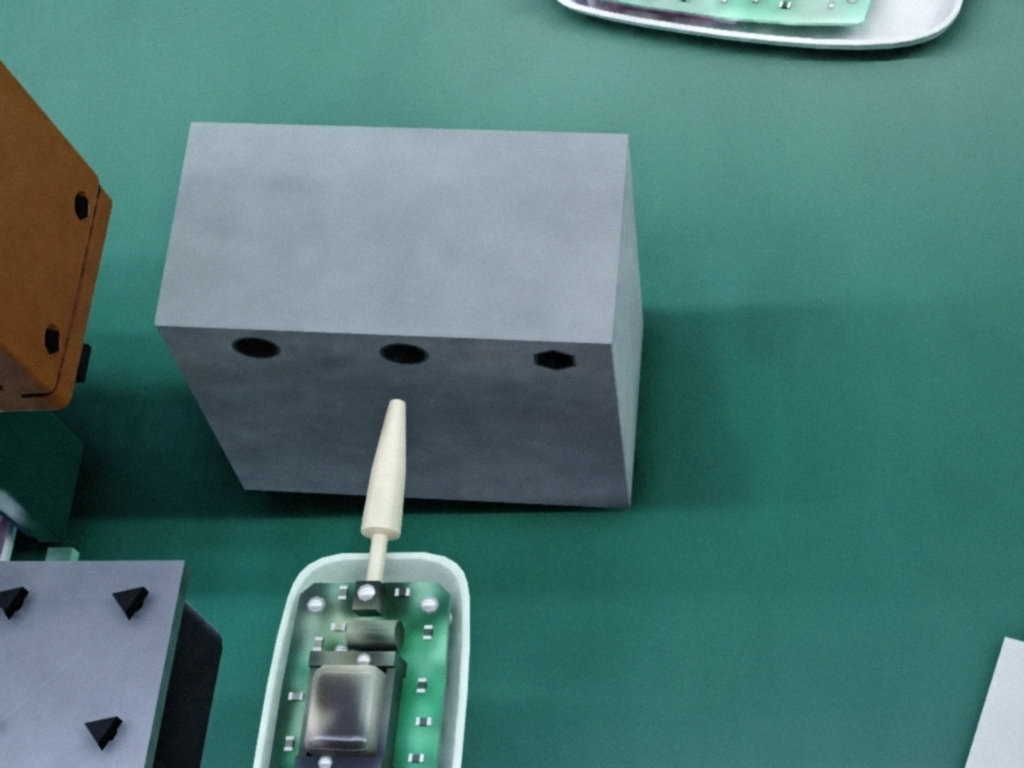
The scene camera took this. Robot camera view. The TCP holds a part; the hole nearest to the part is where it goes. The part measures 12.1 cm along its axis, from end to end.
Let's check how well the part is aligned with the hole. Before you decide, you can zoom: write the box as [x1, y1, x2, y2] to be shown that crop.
[230, 300, 540, 610]
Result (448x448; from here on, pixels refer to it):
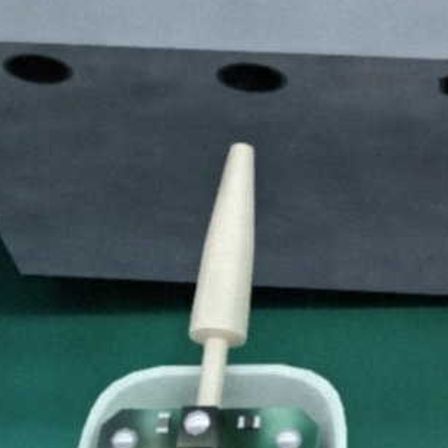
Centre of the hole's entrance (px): (251, 78)
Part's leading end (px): (242, 148)
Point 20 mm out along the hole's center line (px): (232, 228)
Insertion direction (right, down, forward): [0.09, -0.90, 0.42]
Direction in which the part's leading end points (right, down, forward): [0.10, -0.90, 0.42]
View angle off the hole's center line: 65 degrees
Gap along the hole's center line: 10.3 mm
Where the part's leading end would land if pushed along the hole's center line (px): (251, 71)
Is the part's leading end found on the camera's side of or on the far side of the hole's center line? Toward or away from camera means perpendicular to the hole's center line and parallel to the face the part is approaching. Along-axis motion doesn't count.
Camera's side
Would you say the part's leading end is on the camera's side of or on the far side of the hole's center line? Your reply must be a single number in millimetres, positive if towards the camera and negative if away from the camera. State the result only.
+2.0
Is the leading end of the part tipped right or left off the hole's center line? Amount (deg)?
0 degrees
